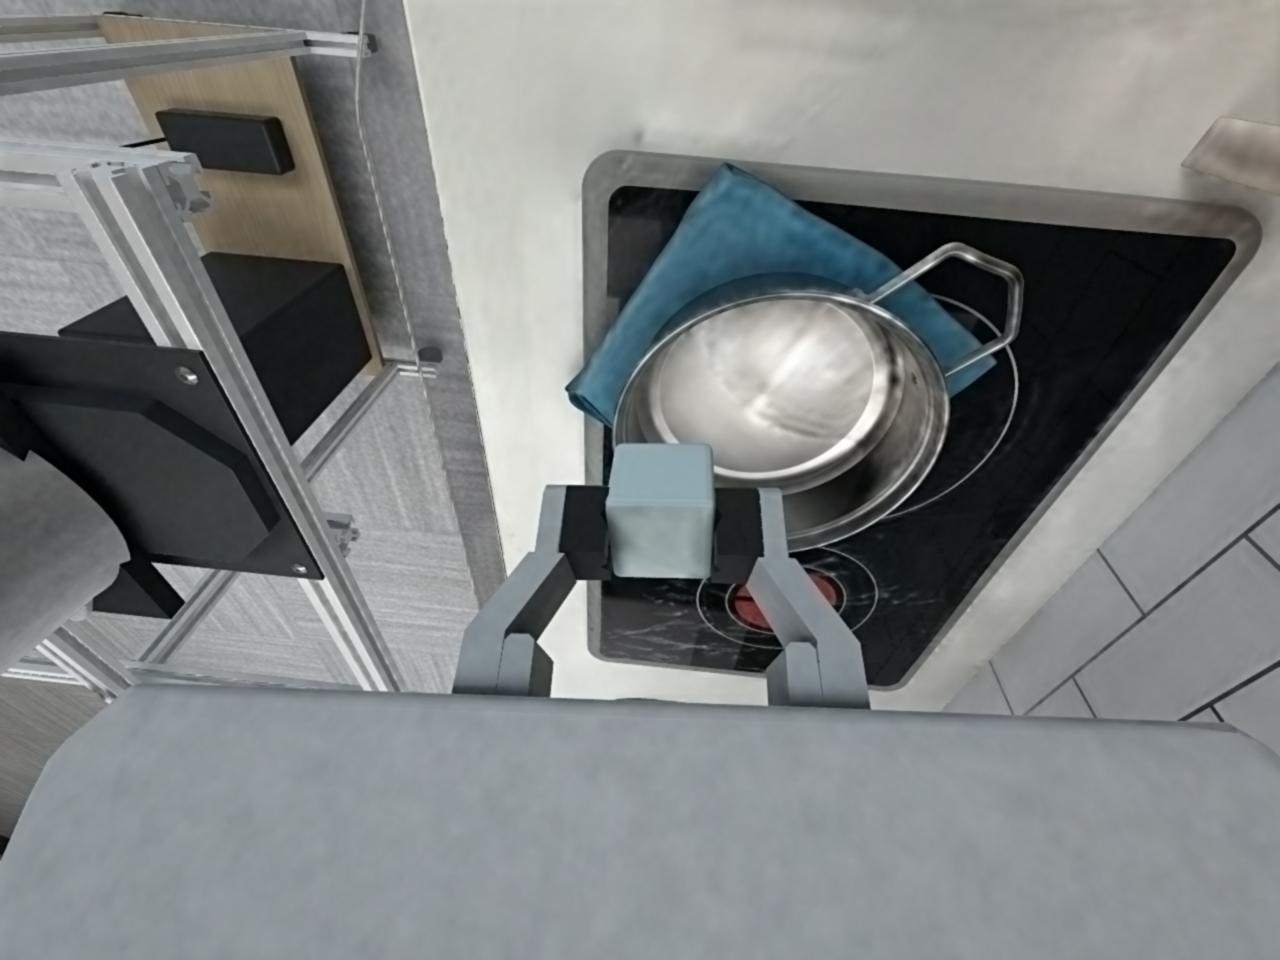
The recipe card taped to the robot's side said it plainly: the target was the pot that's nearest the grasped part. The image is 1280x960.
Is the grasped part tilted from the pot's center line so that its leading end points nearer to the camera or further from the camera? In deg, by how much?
further, 2 deg
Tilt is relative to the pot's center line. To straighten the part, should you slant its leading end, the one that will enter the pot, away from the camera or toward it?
toward
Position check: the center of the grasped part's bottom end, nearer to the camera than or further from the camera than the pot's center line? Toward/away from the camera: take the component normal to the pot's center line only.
nearer
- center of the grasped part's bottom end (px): [664, 479]
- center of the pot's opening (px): [771, 448]
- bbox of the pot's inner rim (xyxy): [617, 297, 942, 551]
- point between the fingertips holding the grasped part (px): [662, 492]
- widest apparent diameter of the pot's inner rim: 328 px
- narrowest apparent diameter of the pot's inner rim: 251 px
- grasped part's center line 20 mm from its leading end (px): [661, 534]
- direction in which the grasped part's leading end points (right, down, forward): [0.07, -0.64, 0.77]
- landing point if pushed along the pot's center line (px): [669, 413]
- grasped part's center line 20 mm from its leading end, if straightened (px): [660, 536]
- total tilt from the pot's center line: 2 deg
